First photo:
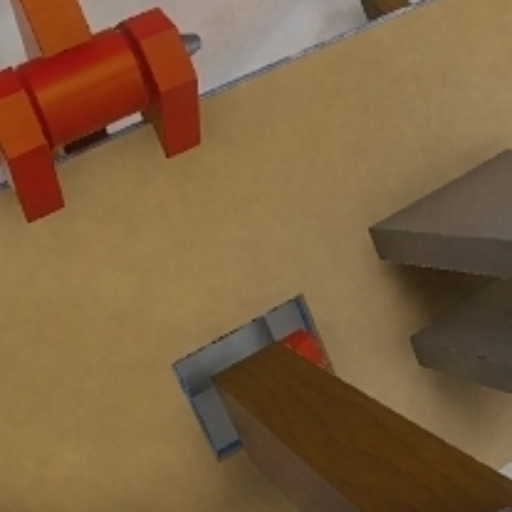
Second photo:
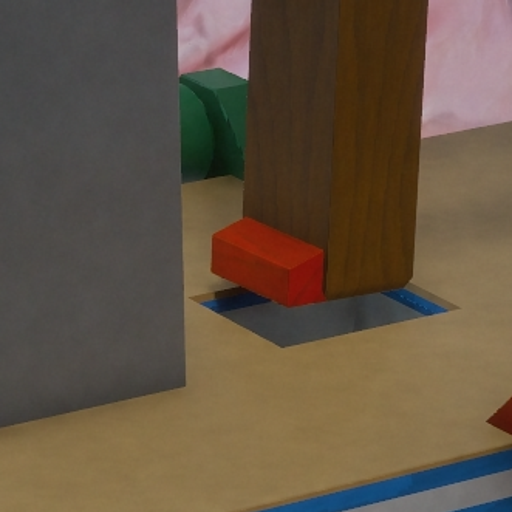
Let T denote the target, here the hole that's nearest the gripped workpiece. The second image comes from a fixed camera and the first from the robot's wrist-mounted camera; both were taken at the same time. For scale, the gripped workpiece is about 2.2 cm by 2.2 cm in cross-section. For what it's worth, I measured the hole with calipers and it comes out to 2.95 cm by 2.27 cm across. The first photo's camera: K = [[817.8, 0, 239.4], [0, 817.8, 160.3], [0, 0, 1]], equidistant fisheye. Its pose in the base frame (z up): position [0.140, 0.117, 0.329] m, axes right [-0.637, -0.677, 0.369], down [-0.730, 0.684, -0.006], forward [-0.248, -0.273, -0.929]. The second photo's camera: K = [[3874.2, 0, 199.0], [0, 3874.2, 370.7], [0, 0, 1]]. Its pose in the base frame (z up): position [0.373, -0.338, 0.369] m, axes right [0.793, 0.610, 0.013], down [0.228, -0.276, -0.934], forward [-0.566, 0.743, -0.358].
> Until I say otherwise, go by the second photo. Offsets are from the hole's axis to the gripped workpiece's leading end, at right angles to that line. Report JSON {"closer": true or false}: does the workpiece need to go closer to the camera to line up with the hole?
{"closer": true}

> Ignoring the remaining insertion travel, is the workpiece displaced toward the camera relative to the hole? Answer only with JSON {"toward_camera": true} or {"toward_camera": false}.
{"toward_camera": false}

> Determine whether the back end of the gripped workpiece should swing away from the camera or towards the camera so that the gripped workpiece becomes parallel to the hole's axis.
Towards

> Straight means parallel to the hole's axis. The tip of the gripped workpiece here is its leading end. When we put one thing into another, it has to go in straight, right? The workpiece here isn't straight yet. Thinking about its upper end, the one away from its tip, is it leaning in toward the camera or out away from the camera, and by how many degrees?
Out away from the camera, 3 degrees.

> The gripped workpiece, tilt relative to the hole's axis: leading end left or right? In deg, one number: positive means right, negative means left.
-1
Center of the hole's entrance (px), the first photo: [260, 378]
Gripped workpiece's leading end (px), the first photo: [274, 392]
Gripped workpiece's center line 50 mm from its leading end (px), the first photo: [395, 483]
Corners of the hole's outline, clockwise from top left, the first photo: [171, 364], [301, 294], [341, 389], [218, 461]
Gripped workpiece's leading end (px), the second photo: [308, 280]
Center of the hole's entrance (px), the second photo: [324, 302]
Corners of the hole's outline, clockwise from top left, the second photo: [190, 297], [363, 261], [459, 308], [282, 347]
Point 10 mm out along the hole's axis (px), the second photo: [326, 238]
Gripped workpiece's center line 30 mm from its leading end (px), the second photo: [317, 83]
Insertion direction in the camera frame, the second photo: [-0.01, 0.93, 0.36]
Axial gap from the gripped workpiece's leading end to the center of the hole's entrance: 2.7 mm
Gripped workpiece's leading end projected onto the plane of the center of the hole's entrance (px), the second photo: [308, 297]
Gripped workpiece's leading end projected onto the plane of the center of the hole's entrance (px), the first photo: [269, 389]

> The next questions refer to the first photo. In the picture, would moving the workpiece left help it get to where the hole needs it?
Yes

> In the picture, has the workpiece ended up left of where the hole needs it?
No

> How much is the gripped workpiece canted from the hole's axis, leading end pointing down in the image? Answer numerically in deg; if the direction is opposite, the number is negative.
-3
